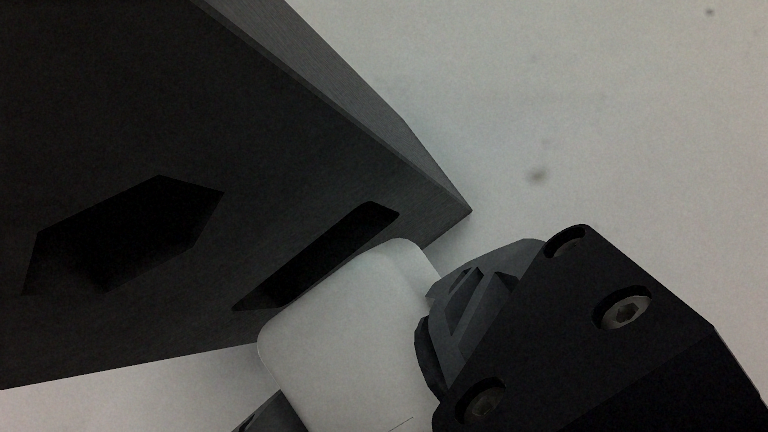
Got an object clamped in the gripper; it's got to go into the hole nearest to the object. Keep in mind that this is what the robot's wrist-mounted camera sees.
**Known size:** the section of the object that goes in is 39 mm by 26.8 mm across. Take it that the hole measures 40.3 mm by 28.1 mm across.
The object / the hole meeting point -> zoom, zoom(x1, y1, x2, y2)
zoom(130, 20, 530, 420)
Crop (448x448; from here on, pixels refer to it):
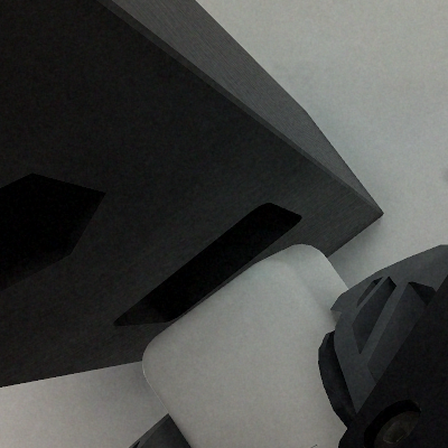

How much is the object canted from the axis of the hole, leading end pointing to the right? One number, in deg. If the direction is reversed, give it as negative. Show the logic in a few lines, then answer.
Leading end at (222, 291)
30 mm back along its center line: (306, 412)
If it were straight, that would be at (304, 416)
The difference has a component of 3.2 px to the right
At about 5.06 px/mm, that's 3.2 / 5.06 = 0.6 mm
Its back end leans asin(0.6 / 30) = 1° that way, so its leading end points to the left
=> -1

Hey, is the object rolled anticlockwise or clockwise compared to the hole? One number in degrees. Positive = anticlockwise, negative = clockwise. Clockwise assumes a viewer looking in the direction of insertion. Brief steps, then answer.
Across its leading end, its midline runs from (164, 334) to (286, 244)
Matched to the hole, that would run from (160, 336) to (288, 243)
So it's rolled about 6° anticlockwise
=> +6

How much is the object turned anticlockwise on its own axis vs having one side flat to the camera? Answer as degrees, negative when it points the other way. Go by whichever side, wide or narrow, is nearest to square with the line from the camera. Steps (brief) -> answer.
Across its leading end, its midline runs from (164, 334) to (286, 244)
Square to the camera, that would run from (153, 339) to (289, 244)
So it's rolled about 25° anticlockwise
=> +25

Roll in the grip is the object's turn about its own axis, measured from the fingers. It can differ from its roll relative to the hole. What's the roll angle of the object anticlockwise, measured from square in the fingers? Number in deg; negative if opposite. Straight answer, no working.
+7

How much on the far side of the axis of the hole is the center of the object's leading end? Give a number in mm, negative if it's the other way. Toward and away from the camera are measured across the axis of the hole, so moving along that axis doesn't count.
0.0

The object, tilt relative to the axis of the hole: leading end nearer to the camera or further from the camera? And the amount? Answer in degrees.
10 degrees nearer

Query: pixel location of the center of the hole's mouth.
(213, 268)

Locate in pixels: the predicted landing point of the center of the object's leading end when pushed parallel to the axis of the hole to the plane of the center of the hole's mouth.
(209, 270)

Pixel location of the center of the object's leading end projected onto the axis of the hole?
(226, 288)
